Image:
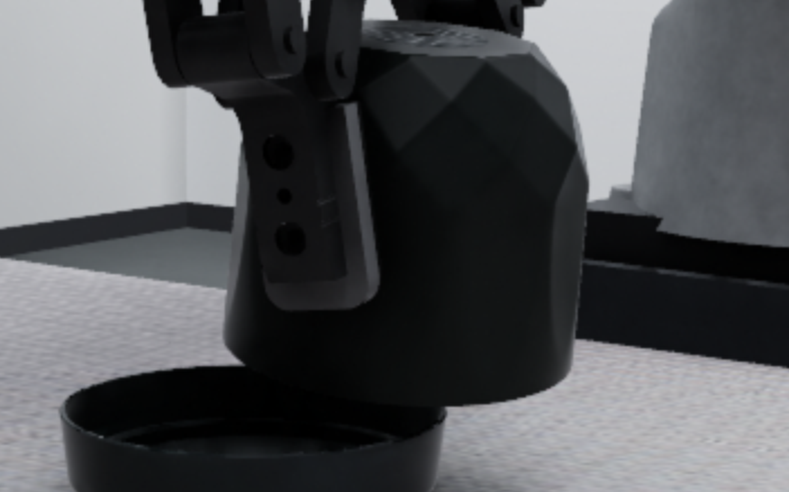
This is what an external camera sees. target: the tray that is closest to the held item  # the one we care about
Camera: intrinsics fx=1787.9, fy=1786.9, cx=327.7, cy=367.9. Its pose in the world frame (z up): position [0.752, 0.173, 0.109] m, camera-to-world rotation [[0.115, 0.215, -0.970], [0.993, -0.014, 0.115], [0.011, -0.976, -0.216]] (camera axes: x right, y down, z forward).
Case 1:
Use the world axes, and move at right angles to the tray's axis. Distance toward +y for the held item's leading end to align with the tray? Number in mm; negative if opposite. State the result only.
-30.7
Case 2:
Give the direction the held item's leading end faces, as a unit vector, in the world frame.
[-0.12, -0.05, -0.99]
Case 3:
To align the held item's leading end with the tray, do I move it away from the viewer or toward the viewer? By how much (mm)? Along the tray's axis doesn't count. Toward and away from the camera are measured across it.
Toward, 6.2 mm
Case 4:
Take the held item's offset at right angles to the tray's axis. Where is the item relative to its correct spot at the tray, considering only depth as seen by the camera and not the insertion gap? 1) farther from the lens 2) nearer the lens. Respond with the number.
1
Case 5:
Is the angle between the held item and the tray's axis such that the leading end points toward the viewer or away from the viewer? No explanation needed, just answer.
Away
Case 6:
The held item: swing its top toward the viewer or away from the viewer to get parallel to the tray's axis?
Away
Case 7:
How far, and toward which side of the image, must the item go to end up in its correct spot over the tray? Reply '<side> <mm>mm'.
left 30.2mm
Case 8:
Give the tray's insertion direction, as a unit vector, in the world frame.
[0.00, 0.00, -1.00]
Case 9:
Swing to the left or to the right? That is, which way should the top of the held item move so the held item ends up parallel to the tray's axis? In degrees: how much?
Left, 3°
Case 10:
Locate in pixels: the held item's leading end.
[397, 344]
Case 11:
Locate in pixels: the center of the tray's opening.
[253, 406]
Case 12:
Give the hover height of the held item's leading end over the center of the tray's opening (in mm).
12.2 mm
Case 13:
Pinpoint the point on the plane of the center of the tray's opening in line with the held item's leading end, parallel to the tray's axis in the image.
[396, 400]
